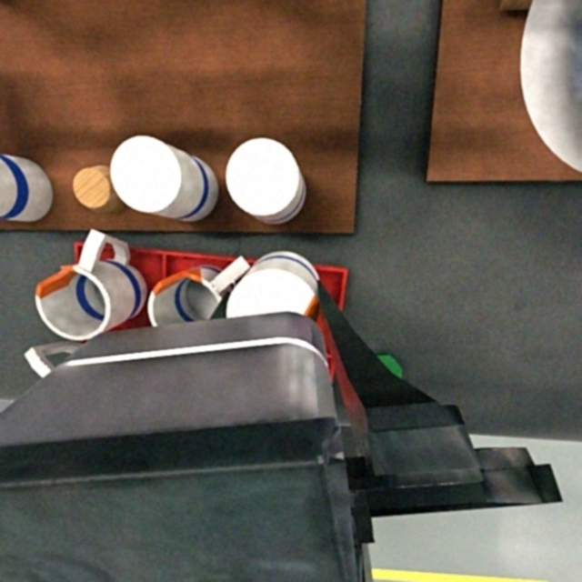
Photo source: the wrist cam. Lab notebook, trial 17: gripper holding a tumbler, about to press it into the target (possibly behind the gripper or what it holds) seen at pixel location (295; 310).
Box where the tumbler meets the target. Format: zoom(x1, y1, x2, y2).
zoom(150, 130, 420, 400)
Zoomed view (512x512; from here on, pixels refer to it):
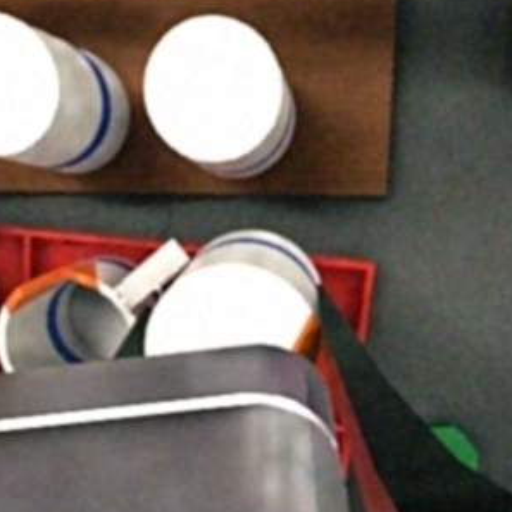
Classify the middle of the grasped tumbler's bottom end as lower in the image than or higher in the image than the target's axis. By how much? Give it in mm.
Higher, 28.9 mm
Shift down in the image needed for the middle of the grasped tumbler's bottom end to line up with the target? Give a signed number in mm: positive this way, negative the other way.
28.9
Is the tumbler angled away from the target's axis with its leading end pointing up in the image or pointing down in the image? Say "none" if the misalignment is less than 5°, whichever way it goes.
none
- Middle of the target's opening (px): (275, 342)
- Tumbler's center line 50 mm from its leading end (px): (238, 336)
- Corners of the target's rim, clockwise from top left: (199, 252), (367, 269), (346, 426), (189, 409)
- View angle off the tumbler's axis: 12°
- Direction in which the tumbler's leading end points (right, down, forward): [0.04, -0.20, 0.98]
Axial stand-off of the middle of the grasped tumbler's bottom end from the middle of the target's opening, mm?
Hard to tell at this size: probably 30 to 57 mm. A closer look would settle it.
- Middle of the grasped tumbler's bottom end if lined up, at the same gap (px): (270, 377)
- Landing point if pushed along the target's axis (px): (259, 280)
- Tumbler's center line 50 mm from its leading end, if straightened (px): (237, 337)
